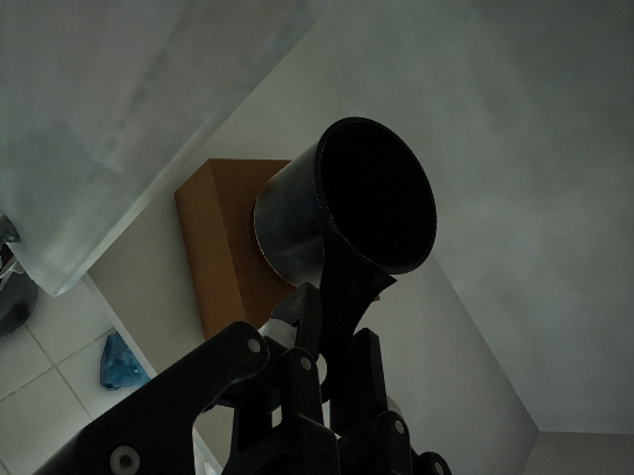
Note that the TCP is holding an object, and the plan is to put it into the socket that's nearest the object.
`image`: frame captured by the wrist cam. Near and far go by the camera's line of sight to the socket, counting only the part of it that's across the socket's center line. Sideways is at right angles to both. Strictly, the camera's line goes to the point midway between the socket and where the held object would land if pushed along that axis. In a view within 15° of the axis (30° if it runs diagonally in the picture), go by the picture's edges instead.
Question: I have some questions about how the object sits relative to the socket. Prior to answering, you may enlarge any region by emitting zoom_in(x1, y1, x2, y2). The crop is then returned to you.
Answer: zoom_in(140, 150, 440, 450)
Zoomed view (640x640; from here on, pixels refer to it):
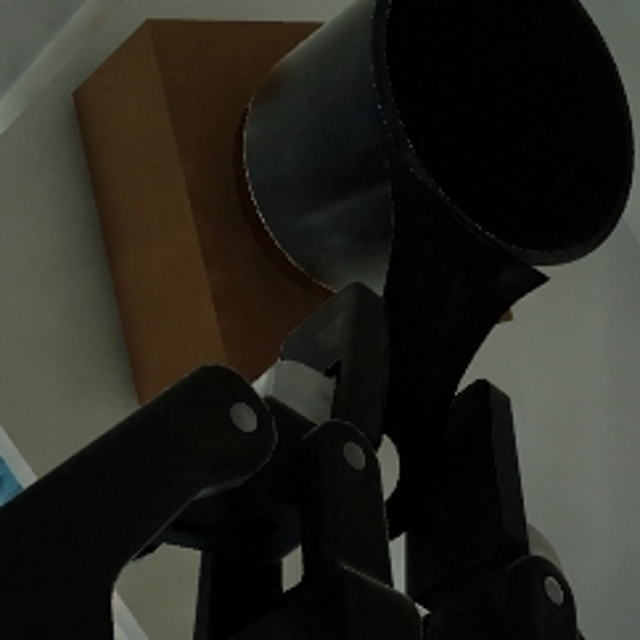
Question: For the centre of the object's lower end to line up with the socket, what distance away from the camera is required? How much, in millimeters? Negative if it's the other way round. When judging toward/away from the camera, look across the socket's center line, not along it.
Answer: 15.7
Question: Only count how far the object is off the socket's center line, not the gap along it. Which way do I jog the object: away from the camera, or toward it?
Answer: away
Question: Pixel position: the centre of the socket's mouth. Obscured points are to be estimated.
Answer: (344, 182)
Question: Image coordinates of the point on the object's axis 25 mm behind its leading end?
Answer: (415, 142)
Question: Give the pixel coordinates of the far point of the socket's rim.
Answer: (423, 141)
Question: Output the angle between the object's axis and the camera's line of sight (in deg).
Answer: 40
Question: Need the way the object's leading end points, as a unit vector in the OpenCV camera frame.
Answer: [-0.59, 0.28, 0.75]
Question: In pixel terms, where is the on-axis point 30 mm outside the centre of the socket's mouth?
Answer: (407, 150)
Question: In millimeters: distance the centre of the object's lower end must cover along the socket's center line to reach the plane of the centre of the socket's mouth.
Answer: 25.4 mm
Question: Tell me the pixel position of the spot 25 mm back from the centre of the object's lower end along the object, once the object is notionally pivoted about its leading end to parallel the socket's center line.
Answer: (415, 141)
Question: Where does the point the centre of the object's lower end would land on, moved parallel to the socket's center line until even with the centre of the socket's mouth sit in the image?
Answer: (304, 198)
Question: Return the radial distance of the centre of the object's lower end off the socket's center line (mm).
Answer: 15.7
